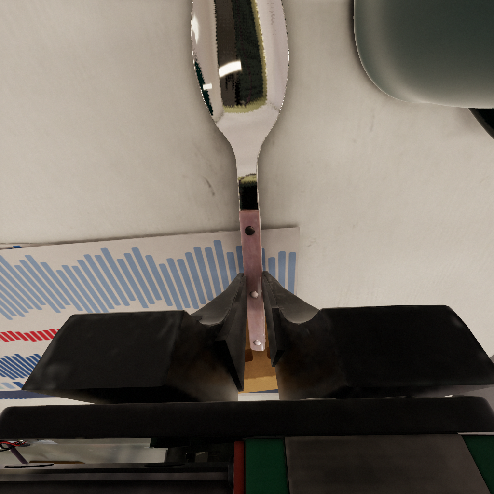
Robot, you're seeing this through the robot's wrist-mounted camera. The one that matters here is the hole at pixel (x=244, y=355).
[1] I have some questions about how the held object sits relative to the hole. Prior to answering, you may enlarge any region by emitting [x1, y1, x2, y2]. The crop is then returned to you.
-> [200, 290, 300, 390]
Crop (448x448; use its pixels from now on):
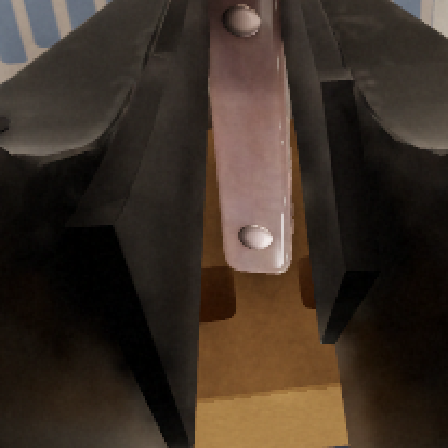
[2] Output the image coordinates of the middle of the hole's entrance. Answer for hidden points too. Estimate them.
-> [197, 295]
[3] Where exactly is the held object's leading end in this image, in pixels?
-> [260, 261]
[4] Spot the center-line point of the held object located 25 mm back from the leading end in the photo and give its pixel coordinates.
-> [253, 157]
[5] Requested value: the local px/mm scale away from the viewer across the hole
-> 5.2
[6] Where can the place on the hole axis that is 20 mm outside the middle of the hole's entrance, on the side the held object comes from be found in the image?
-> [186, 233]
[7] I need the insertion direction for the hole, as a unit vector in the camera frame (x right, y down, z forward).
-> [0.09, 0.82, 0.56]
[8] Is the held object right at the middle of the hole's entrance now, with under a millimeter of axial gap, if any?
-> No
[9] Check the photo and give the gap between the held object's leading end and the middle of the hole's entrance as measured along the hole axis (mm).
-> 11.0
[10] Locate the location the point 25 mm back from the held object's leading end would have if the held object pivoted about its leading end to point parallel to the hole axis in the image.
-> [250, 176]
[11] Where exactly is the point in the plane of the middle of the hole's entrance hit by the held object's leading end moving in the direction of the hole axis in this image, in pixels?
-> [264, 294]
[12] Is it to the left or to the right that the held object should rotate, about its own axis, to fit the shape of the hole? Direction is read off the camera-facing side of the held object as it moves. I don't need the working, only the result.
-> Right
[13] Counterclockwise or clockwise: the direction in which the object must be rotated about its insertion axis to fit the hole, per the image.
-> counterclockwise
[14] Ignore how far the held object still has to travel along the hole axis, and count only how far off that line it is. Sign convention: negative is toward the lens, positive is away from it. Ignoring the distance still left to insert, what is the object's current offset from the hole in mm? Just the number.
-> -2.1
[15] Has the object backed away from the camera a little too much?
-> No
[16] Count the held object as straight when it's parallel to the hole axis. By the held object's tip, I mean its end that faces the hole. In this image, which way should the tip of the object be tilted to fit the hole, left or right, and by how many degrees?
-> Right, 3 degrees
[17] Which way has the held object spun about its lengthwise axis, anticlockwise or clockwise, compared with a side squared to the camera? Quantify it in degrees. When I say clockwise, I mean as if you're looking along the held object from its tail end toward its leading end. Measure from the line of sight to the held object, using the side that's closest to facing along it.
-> 9 degrees clockwise
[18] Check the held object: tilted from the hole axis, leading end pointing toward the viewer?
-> Yes
